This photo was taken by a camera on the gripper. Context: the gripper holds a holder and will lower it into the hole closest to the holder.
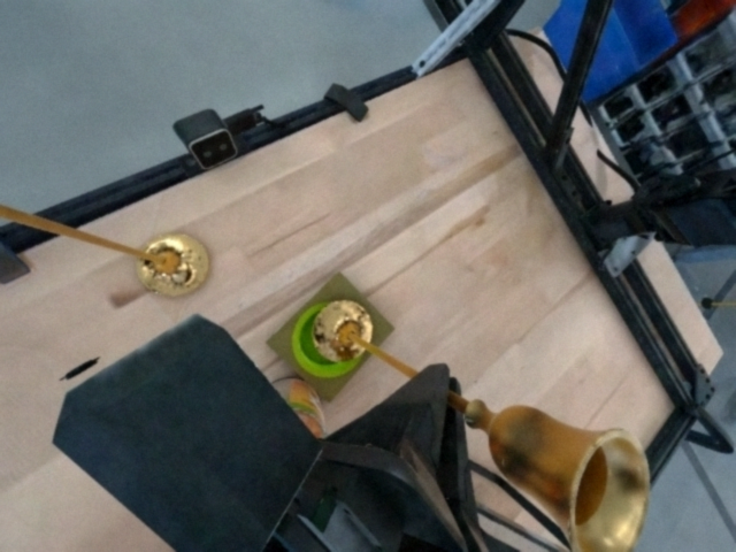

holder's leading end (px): [342, 330]
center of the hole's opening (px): [330, 339]
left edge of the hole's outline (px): [299, 340]
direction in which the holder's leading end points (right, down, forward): [-0.36, 0.03, 0.93]

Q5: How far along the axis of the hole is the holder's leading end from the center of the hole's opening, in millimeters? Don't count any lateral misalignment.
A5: Unclear when looking along the axis: roughly 0 to 25 mm. A side view would help.
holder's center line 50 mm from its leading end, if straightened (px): [351, 336]
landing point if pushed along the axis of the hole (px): [342, 330]

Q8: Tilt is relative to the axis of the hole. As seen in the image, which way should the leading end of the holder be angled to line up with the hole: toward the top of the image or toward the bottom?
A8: bottom

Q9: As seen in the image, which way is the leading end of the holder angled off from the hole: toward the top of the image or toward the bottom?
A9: top

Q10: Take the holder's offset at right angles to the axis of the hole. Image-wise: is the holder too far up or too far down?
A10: Too far up

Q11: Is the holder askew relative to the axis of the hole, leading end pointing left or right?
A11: left
